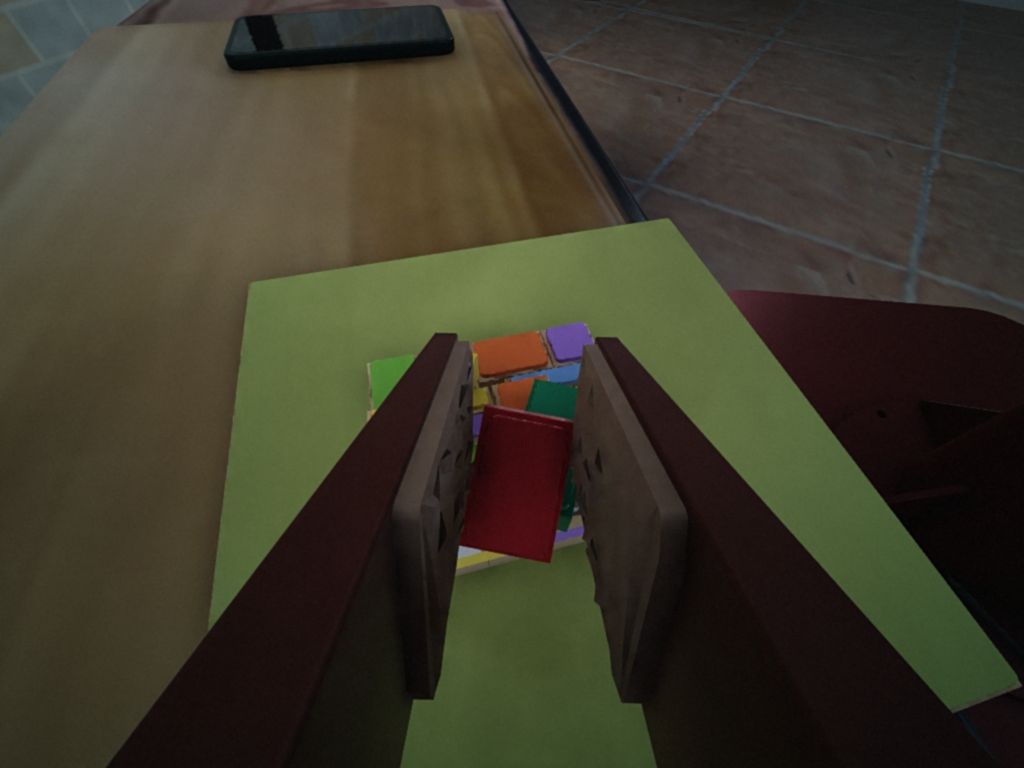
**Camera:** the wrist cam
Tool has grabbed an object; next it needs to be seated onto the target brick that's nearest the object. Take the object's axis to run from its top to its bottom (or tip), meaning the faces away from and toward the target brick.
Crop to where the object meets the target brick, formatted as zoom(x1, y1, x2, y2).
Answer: zoom(310, 220, 780, 690)
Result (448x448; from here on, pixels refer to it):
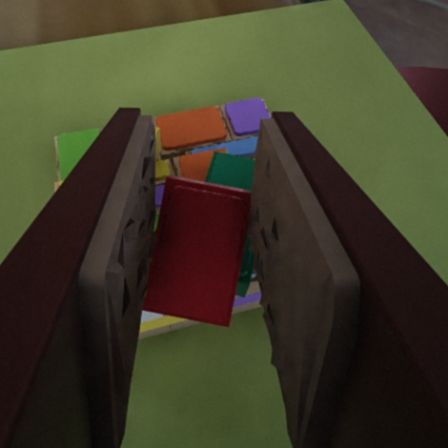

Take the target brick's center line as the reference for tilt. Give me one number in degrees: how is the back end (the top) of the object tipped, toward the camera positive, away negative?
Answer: +33.9°

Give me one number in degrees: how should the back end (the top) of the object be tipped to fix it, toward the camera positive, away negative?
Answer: -33.9°

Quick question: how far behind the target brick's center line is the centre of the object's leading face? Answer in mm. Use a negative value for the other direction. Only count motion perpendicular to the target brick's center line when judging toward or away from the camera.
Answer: -13

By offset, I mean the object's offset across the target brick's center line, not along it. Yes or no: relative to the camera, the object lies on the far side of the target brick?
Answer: No

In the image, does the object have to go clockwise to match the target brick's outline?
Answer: Yes.

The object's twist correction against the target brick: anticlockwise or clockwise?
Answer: The twist correction is clockwise.

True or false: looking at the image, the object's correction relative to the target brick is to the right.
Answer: True

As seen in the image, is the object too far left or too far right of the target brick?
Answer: Too far left

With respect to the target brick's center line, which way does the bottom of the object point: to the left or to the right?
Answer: Left

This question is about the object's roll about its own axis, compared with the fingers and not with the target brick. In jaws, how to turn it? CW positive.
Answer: -9.4°

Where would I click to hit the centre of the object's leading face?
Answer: (197, 241)

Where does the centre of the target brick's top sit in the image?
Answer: (230, 207)

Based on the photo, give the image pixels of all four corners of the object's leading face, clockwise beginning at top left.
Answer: (169, 175), (247, 190), (225, 308), (146, 293)

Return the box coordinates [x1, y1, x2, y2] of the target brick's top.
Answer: [184, 150, 271, 276]

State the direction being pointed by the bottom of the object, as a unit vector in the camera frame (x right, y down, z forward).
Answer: [0.00, 0.01, 1.00]

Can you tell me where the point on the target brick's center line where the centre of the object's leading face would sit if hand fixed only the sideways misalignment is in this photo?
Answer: (234, 188)

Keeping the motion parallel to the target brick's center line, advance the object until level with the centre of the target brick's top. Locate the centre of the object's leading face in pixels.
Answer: (196, 257)
